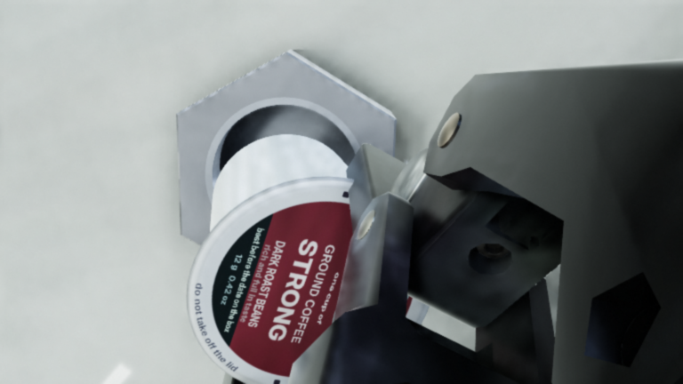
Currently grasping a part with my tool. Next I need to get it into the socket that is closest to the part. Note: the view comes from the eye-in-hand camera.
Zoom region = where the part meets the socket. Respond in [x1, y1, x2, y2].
[140, 20, 470, 350]
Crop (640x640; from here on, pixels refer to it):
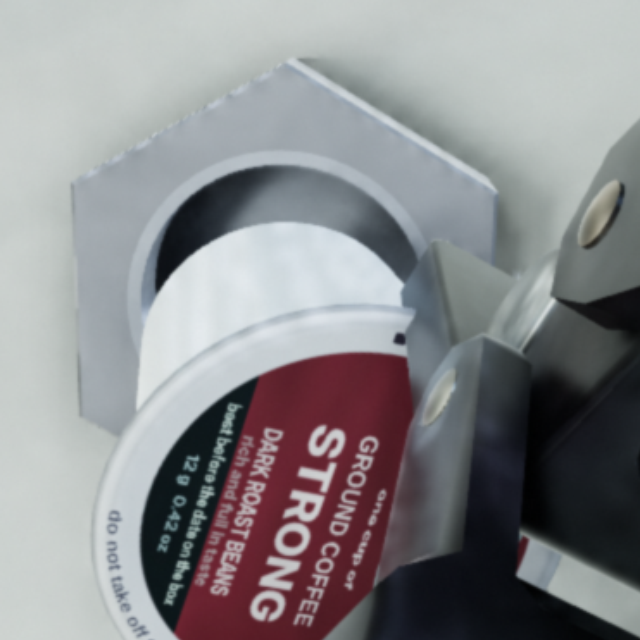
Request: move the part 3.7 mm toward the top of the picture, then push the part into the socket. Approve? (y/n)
No. Tilt the part's tail end 12° to the left and 11° toward the top of the picture, pivoting on its leading end. Then make that move, and guide it straight in.
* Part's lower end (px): x=279, y=346
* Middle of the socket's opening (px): x=284, y=308
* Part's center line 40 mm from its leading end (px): x=336, y=507
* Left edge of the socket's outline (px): x=139, y=308
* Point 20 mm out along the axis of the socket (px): x=274, y=345
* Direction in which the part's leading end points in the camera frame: [-0.23, -0.42, 0.88]
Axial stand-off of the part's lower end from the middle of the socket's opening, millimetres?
Can't tell exactly when looking along the axis: probably 0 to 9 mm. A look from the side would help.
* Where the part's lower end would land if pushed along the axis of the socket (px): x=282, y=334
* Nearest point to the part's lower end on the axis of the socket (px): x=281, y=319
